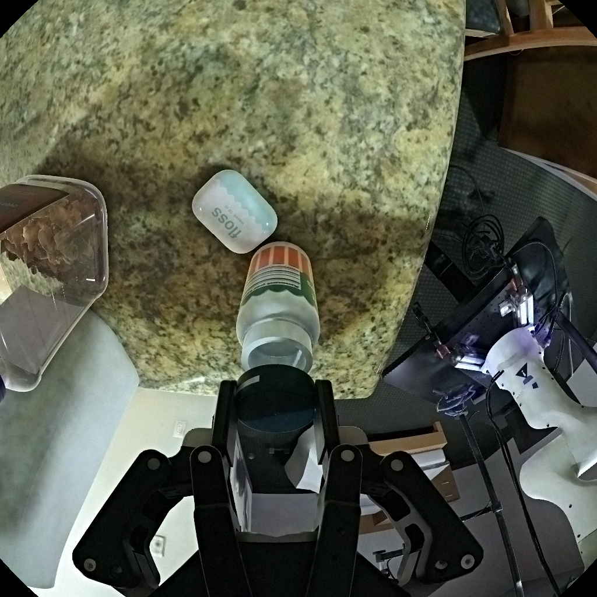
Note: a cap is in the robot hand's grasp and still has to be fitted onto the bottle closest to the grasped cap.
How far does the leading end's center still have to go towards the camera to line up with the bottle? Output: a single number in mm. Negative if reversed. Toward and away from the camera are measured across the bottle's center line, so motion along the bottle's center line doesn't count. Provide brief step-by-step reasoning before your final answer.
Leading end at (275, 390), bottle at (276, 363)
Gap along the axis ≈ 14.7 mm
Pushed straight on, it lands at (275, 368)
Its miss has a component of 5.6 px away from the camera
Scale that way ≈ 1.21 px/mm
Offset = 5.6 / 1.21 = 4.6 mm
Answer: 4.6
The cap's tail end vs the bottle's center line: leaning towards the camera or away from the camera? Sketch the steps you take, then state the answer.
Leading end at (275, 390)
10 mm back along its center line: (275, 406)
If it were straight, that would be at (275, 406)
The difference has a component of 0.4 px towards the camera
At about 1.08 px/mm, that's 0.4 / 1.08 = 0.4 mm
Its tail end leans asin(0.4 / 10) = 2° that way, so its leading end points away from the camera
Answer: towards
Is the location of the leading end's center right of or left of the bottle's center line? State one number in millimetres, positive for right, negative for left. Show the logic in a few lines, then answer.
Leading end at (275, 390), bottle at (276, 363)
Gap along the axis ≈ 14.7 mm
Pushed straight on, it lands at (275, 368)
Its miss has a component of 0.8 px left
Scale that way ≈ 1.86 px/mm
Offset = 0.8 / 1.86 = 0.4 mm
Answer: -0.4
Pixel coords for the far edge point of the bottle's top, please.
(276, 384)
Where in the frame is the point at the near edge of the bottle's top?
(277, 336)
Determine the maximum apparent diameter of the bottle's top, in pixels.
71
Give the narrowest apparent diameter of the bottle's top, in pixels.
47
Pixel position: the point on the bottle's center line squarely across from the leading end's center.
(276, 385)
